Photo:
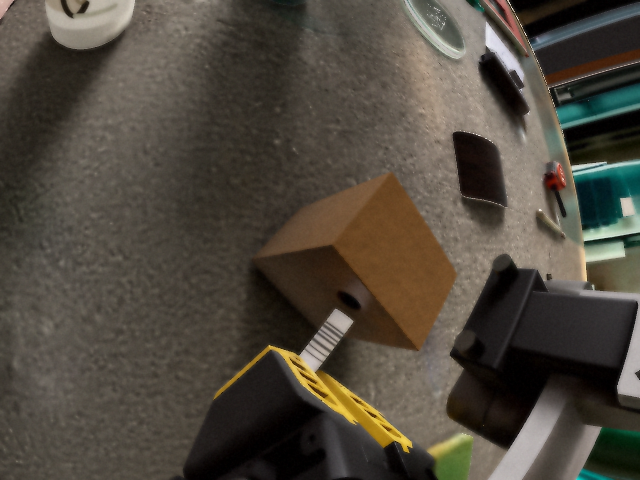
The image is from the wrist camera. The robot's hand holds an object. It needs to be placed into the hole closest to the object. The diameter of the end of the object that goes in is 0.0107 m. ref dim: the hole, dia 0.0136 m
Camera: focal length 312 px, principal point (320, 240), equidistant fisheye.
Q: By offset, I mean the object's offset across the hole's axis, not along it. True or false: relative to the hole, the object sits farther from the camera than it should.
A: True
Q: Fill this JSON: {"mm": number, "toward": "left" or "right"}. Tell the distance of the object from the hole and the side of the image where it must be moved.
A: {"mm": 2.4, "toward": "left"}
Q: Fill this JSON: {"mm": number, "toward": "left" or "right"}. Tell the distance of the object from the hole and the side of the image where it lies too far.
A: {"mm": 2.4, "toward": "right"}
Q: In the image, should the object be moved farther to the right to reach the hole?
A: No
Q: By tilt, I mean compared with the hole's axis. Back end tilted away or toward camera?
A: away
